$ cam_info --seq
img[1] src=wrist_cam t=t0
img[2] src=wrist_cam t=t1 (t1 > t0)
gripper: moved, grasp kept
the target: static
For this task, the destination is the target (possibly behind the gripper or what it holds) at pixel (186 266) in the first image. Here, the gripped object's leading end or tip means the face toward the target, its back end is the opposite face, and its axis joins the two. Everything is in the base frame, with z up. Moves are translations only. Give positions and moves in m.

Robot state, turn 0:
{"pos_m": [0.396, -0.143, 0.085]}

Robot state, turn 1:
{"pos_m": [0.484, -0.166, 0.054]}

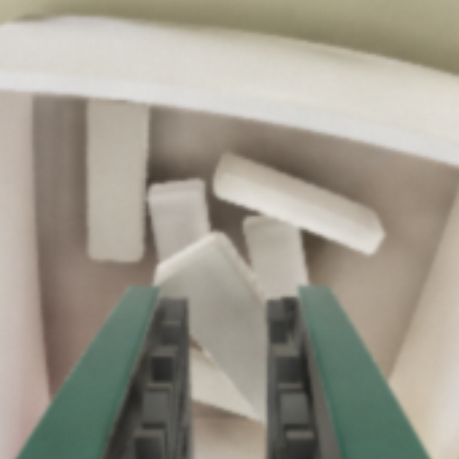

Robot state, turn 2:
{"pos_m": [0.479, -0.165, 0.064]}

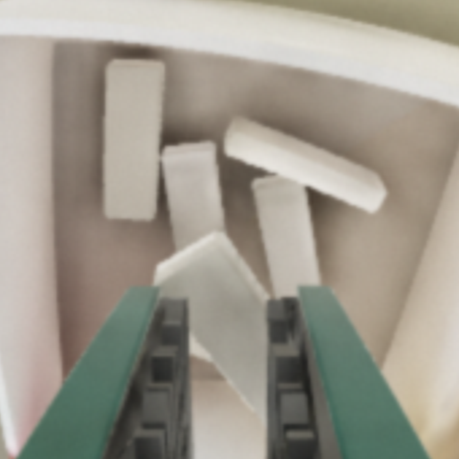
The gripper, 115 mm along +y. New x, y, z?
[0.479, -0.050, 0.064]
